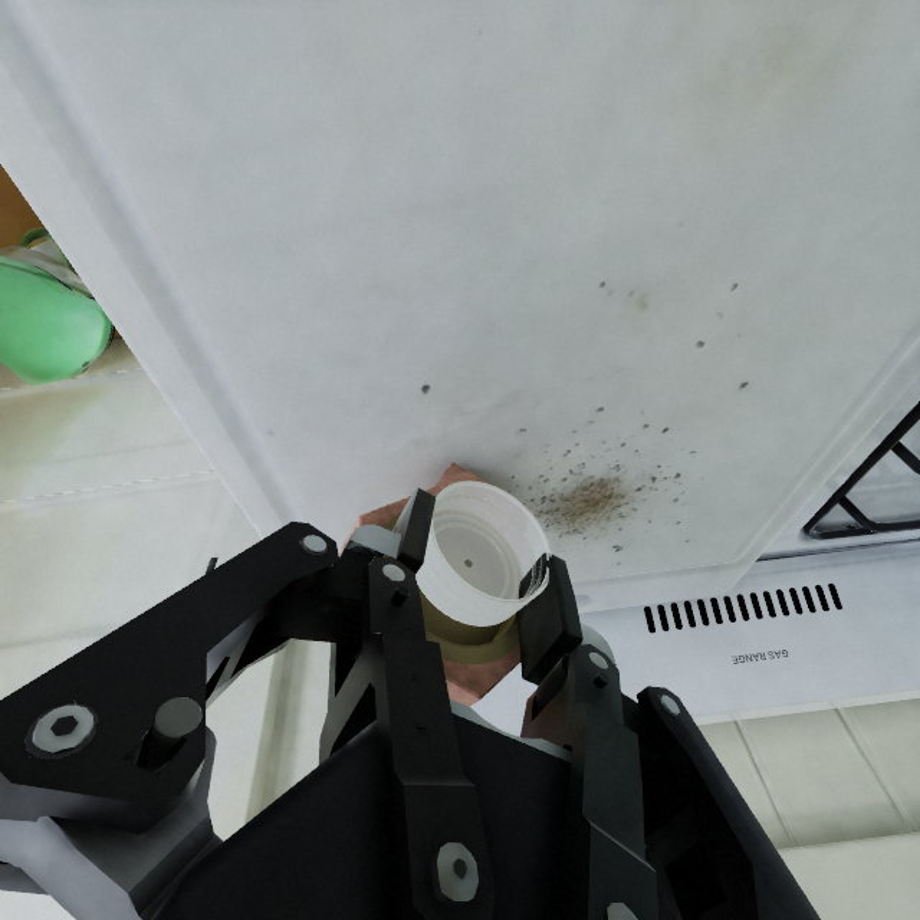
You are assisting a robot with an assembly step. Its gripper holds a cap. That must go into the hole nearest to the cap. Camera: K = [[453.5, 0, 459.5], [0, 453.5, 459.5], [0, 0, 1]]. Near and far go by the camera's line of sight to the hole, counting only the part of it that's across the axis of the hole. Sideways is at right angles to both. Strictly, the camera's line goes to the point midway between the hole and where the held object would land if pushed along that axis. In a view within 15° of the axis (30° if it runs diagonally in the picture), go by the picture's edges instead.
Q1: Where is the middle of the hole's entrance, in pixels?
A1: [458, 574]

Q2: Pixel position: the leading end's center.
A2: [467, 564]

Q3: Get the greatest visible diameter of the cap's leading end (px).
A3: 131 px

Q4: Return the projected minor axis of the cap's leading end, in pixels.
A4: 98 px

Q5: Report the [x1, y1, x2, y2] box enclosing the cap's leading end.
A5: [407, 511, 521, 627]

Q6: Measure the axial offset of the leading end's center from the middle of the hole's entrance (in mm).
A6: 4.0 mm

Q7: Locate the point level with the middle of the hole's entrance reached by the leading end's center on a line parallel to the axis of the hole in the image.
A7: [462, 570]

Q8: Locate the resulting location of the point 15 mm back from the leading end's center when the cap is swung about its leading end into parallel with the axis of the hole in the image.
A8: [488, 541]

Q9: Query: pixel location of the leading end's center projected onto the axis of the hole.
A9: [463, 568]

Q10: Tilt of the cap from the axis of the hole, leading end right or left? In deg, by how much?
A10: 0°

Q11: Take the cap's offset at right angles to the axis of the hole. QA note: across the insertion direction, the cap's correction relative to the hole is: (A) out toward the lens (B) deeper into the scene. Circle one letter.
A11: A

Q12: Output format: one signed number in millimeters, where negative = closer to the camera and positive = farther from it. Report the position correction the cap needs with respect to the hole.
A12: -2.3
